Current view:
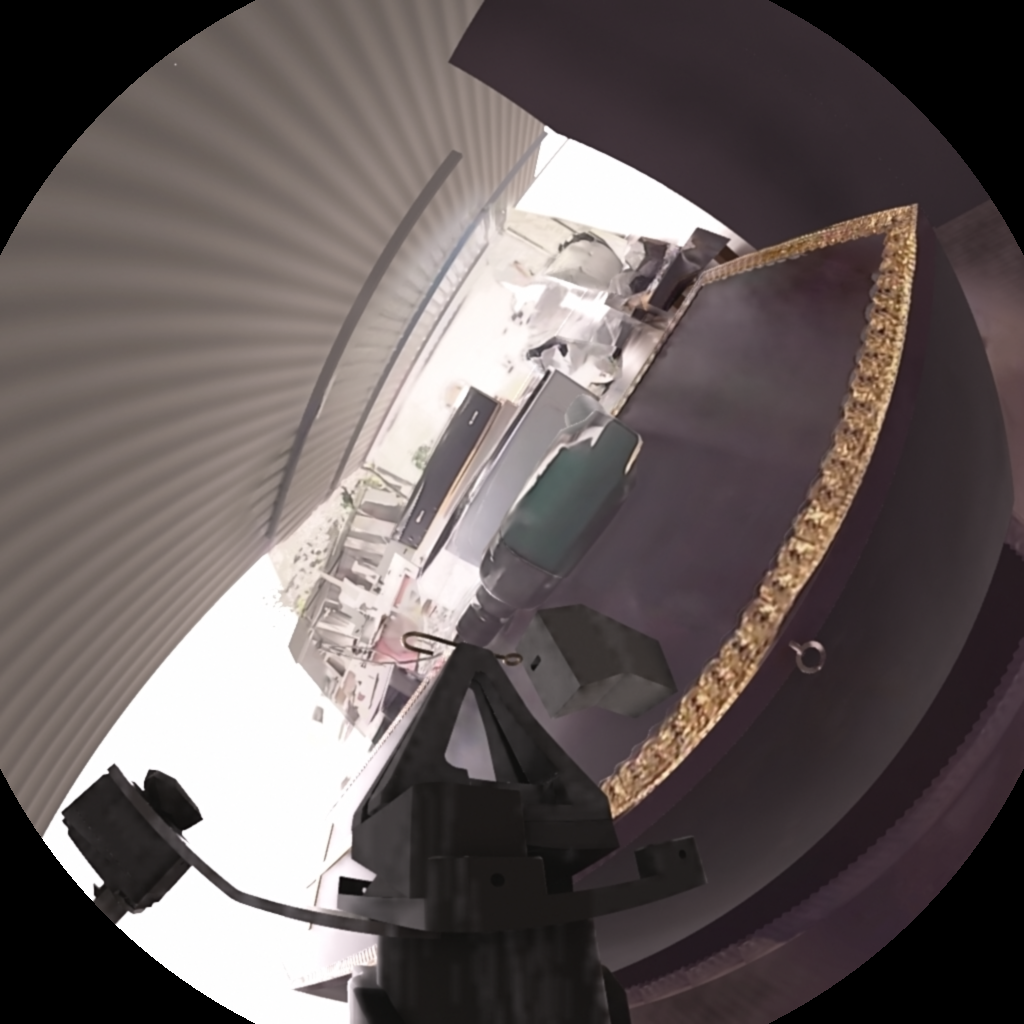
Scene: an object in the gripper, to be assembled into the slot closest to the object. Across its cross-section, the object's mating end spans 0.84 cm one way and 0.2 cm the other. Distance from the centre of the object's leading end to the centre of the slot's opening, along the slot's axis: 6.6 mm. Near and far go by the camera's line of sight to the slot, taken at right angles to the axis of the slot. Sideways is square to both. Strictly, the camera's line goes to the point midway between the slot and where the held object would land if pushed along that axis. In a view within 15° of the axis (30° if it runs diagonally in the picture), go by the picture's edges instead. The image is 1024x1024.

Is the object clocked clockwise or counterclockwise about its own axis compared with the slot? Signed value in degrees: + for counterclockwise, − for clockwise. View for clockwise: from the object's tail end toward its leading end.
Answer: -1

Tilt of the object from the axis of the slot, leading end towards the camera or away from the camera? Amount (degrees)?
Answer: Towards, 1°

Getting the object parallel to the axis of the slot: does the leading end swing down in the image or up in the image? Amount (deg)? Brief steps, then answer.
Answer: Leading end at [521, 661]
50 mm back along its center line: [405, 632]
If it were straight, that would be at [404, 679]
The difference has a component of 47.1 px up in the image
At about 2.66 px/mm, that's 47.1 / 2.66 = 17.7 mm
Its tail end leans asin(17.7 / 50) = 21° that way, so its leading end points down in the image
=> Up, 21°

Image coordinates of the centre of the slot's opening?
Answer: [535, 663]

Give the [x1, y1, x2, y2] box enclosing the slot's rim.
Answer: [530, 654, 540, 671]

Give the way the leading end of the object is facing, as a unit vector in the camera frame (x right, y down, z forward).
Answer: [0.88, 0.34, 0.33]

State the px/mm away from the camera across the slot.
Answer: 1.3

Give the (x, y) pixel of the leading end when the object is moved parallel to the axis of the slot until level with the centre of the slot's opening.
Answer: [534, 658]
